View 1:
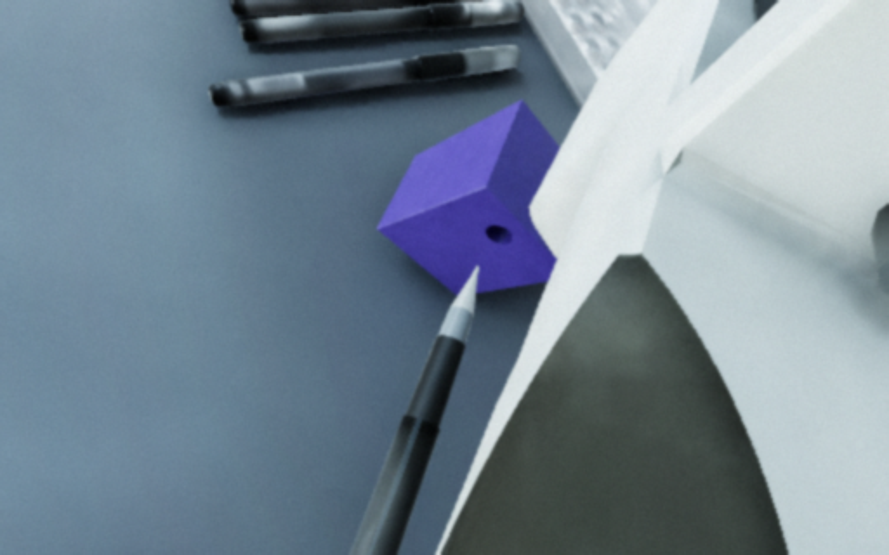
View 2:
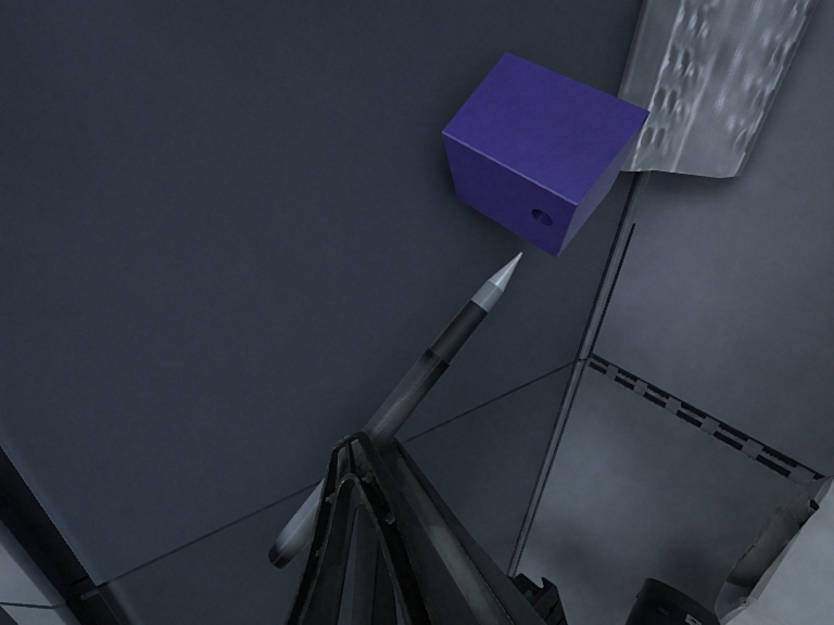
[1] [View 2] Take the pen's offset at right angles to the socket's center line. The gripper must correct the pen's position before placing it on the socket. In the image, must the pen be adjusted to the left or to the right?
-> To the left
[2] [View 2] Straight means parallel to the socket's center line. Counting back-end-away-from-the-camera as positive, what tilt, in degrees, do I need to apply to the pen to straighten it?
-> -2.0 degrees
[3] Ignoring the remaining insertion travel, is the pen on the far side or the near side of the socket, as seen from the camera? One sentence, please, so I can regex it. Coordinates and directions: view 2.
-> It is on the near side.
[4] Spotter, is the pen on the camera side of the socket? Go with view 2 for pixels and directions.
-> Yes
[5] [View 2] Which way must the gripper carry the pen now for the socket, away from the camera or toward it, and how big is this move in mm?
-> Away from the camera, 6.4 mm.
